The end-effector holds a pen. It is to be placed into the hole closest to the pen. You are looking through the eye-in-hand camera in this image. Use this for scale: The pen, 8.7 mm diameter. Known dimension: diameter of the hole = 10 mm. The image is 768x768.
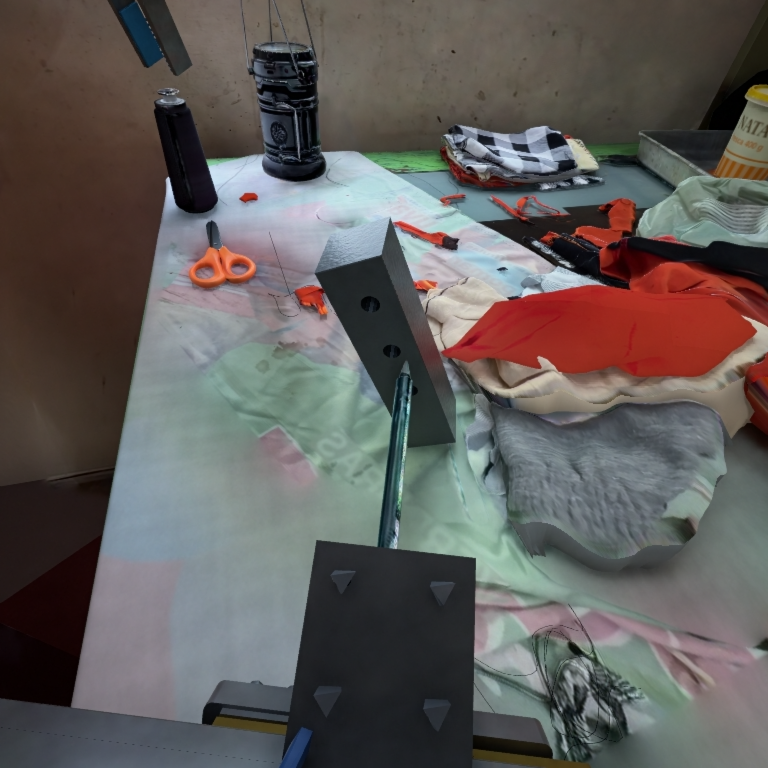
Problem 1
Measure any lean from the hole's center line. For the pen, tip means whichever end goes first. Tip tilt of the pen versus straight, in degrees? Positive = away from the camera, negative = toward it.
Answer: -8°
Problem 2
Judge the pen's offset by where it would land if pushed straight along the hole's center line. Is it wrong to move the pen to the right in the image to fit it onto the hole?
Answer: Yes
